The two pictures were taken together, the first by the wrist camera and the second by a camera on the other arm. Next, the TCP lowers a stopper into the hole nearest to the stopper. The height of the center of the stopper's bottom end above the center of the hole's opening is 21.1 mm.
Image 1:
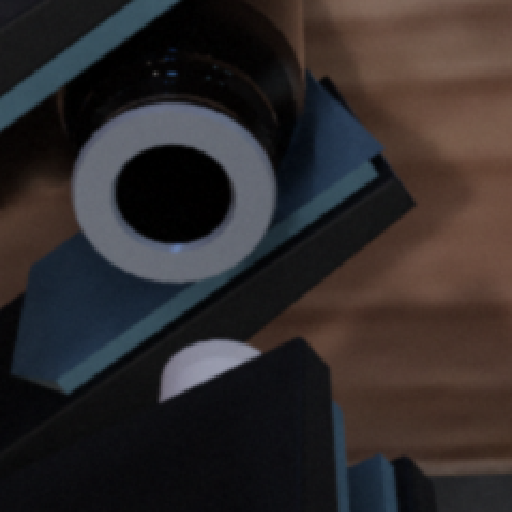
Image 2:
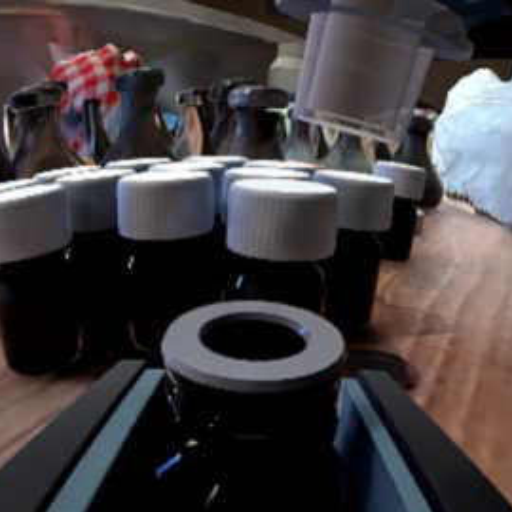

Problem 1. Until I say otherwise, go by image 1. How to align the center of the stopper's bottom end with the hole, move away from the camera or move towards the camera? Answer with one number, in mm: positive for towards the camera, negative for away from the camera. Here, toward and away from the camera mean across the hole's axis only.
5.5

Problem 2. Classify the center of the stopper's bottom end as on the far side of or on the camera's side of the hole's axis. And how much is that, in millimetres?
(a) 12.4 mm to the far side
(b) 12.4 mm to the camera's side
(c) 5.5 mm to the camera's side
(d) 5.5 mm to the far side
d

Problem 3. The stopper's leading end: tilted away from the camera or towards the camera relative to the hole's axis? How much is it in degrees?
towards, 9°

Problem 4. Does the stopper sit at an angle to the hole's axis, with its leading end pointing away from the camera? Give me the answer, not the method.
no

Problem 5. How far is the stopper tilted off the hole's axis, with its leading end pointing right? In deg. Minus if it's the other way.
-1

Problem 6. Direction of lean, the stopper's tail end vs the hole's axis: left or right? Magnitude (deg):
right, 1°
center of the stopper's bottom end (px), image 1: (219, 381)
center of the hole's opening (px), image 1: (172, 199)
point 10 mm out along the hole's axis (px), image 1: (169, 255)
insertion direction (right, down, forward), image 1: [0.07, -0.49, 0.87]
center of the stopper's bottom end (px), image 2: (347, 129)
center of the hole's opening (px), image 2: (254, 334)
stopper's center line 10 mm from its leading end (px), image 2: (373, 29)
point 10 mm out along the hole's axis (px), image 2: (259, 239)
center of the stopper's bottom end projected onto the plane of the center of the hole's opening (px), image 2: (324, 335)
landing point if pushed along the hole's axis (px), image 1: (222, 251)

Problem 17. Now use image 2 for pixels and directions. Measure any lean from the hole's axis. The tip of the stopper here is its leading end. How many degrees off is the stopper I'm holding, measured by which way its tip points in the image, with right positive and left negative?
-8°

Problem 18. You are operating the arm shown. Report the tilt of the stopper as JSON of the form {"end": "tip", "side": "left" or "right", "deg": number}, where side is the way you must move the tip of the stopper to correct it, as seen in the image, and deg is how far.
{"end": "tip", "side": "right", "deg": 8}
